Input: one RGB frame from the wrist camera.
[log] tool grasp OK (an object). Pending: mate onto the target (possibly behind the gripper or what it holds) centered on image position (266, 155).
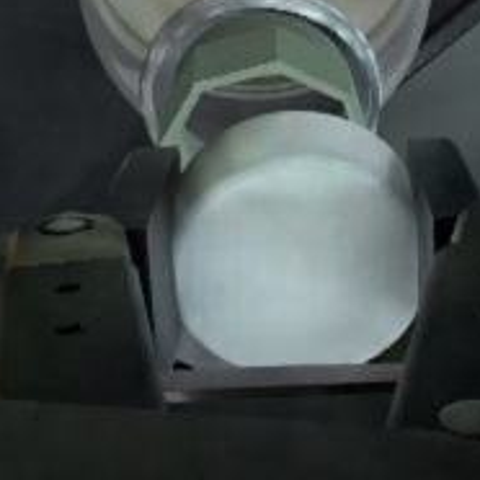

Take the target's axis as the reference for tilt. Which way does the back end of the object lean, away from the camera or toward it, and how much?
Toward the camera, 5 degrees.
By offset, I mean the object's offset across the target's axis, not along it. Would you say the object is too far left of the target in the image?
No
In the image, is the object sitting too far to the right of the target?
Yes
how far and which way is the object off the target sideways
3.5 mm right
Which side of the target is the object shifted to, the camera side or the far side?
The far side, 8.6 mm.
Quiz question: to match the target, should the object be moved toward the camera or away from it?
Toward it
